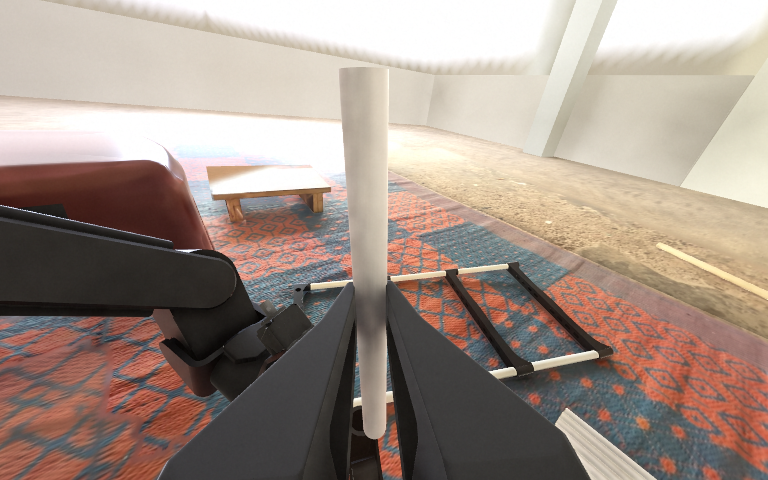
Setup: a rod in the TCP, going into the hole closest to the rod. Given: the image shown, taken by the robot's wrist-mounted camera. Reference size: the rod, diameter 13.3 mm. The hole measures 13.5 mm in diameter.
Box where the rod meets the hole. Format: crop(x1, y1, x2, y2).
crop(310, 330, 460, 480)
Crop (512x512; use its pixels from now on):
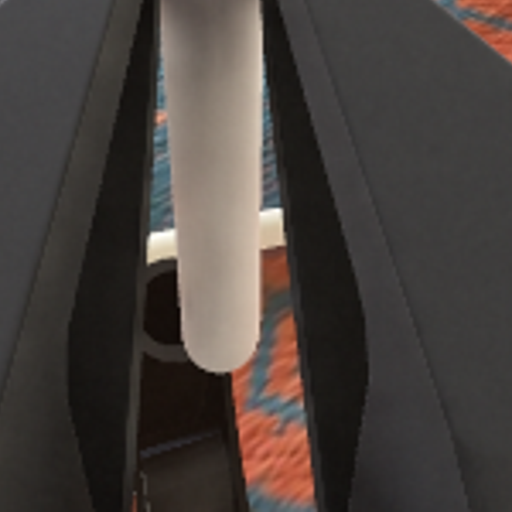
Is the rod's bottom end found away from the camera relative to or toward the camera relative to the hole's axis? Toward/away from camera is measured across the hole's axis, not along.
Toward
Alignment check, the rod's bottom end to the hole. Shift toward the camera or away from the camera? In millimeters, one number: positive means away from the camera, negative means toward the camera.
13.1
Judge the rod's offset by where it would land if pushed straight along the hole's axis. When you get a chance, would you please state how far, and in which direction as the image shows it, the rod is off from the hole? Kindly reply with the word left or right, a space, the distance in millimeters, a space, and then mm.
right 9.5 mm
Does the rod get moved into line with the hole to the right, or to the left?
left
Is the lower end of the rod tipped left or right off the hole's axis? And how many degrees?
6 deg right
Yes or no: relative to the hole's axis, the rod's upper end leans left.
Yes
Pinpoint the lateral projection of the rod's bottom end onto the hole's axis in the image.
(180, 242)
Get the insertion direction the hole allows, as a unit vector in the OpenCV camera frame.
[-0.11, 0.87, 0.48]
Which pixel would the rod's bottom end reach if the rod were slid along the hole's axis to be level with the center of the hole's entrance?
(209, 392)
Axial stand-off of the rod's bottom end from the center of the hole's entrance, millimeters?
22.6 mm
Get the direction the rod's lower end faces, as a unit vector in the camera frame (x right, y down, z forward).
[0.00, 0.88, 0.48]
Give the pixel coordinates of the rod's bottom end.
(221, 328)
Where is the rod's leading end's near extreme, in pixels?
(215, 372)
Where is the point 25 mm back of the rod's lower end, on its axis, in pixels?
(218, 244)
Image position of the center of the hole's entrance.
(172, 307)
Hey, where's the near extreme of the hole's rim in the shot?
(165, 345)
